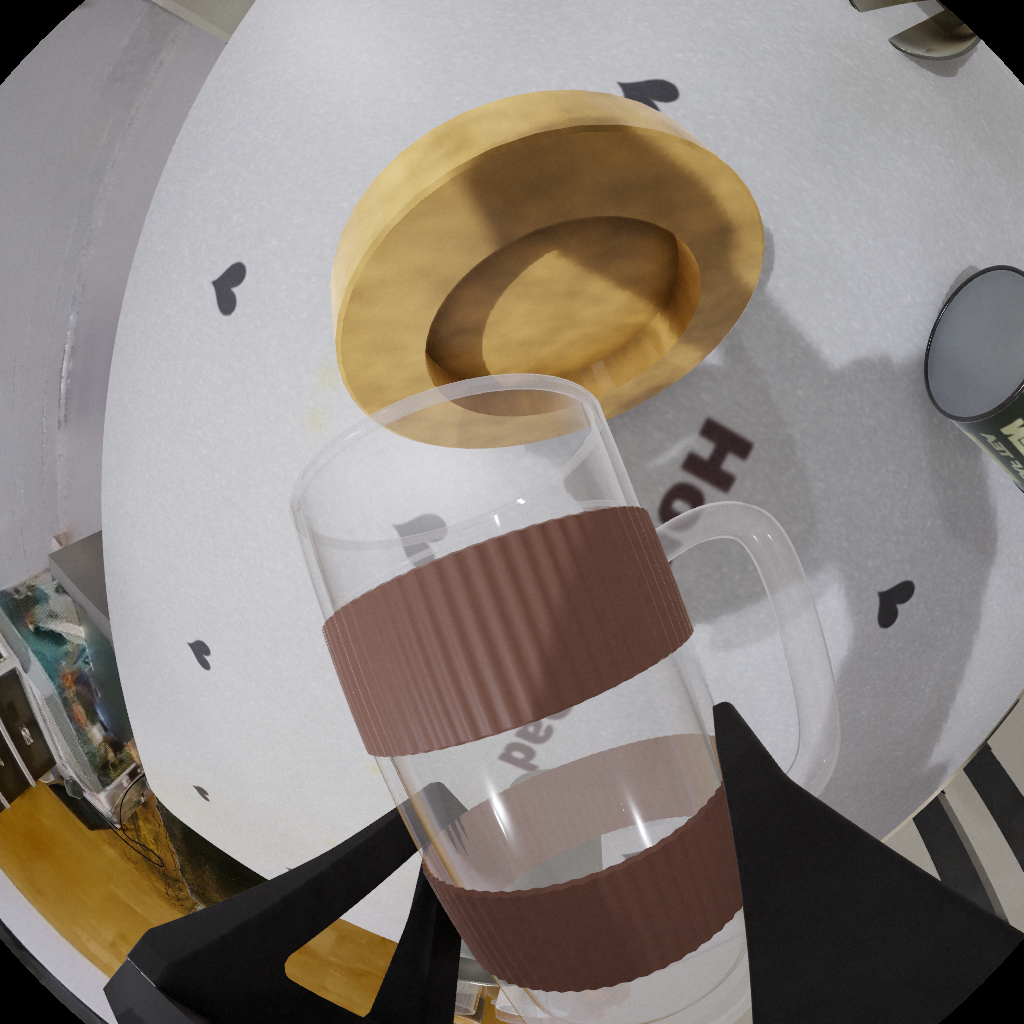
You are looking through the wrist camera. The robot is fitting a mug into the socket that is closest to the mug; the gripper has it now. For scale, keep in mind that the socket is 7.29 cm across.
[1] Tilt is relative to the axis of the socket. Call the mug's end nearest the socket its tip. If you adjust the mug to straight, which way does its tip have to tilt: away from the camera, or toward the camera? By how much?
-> Away from the camera, 2 degrees

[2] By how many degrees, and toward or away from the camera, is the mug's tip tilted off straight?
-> 2 degrees, toward the camera.

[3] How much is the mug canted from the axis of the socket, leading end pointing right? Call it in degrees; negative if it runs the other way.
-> -4

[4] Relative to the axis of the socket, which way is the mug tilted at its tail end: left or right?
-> right

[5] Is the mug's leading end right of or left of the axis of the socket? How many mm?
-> left, 37.9 mm
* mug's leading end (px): (450, 476)
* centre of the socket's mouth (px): (571, 335)
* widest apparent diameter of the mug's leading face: 328 px
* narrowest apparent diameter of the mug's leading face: 141 px
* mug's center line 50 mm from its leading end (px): (532, 695)
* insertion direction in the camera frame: [-0.29, -0.91, 0.31]
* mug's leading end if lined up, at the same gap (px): (612, 423)
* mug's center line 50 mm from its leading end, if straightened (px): (515, 701)
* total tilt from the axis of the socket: 4°
